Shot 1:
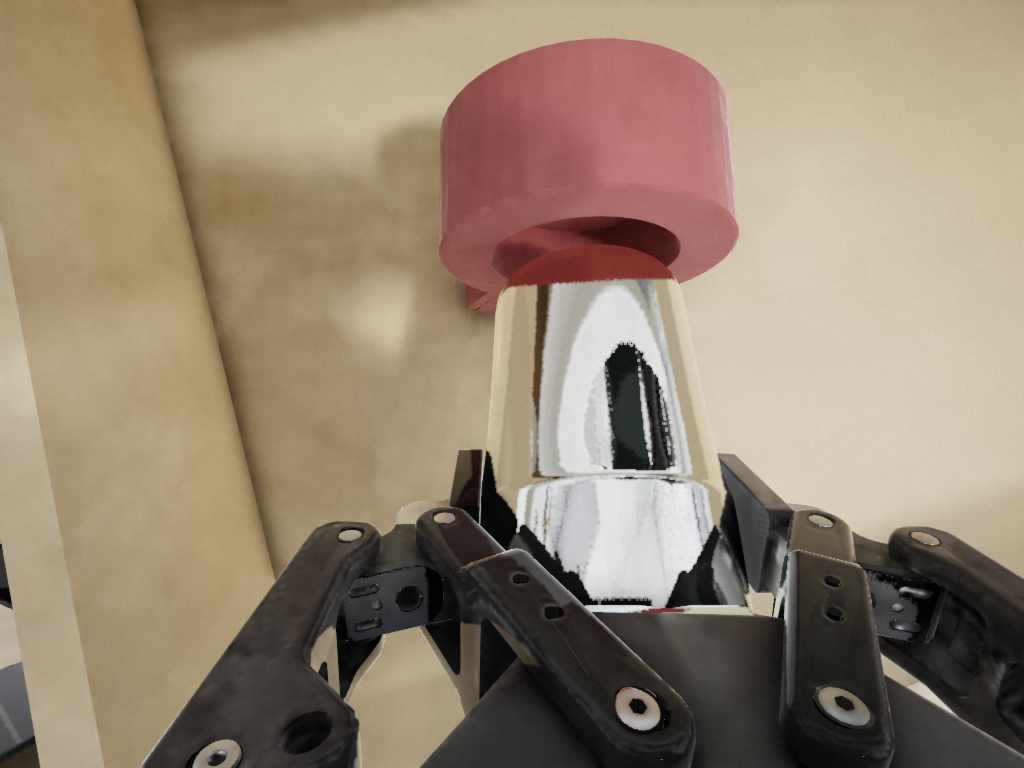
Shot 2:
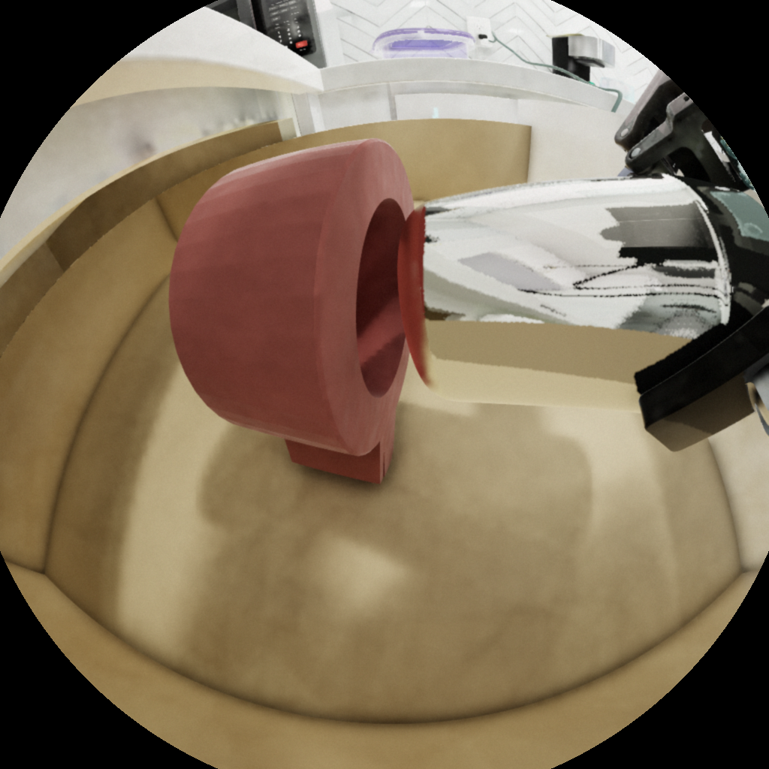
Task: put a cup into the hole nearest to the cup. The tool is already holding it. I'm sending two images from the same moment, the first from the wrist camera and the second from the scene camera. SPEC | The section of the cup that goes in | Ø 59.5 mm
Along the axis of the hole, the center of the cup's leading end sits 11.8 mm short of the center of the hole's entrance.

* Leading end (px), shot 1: (586,294)
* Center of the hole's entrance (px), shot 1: (584,259)
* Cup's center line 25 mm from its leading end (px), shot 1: (590,363)
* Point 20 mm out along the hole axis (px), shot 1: (586,318)
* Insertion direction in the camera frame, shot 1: [-0.01, -0.99, 0.16]
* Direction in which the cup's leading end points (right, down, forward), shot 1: [0.00, -0.91, 0.41]
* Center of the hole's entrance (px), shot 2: (392,298)
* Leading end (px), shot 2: (431,301)
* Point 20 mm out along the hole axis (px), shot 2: (458,304)
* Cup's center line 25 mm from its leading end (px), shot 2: (516,295)
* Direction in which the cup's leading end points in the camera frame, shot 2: [-0.89, 0.00, 0.45]
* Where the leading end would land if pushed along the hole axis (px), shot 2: (392,298)
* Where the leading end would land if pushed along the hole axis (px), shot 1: (584,259)
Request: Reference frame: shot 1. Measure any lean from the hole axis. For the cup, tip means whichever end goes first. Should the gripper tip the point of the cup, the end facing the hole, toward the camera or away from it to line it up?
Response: Toward the camera
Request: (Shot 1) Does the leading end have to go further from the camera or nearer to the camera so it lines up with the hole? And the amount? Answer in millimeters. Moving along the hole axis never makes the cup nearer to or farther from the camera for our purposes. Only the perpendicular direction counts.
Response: 0 mm
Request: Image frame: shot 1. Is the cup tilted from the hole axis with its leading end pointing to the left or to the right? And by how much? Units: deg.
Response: 2 degrees left
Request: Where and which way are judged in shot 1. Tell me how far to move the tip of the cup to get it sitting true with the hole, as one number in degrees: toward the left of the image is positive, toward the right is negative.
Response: -2°
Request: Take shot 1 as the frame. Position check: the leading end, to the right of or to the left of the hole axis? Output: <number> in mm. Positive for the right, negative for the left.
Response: 0
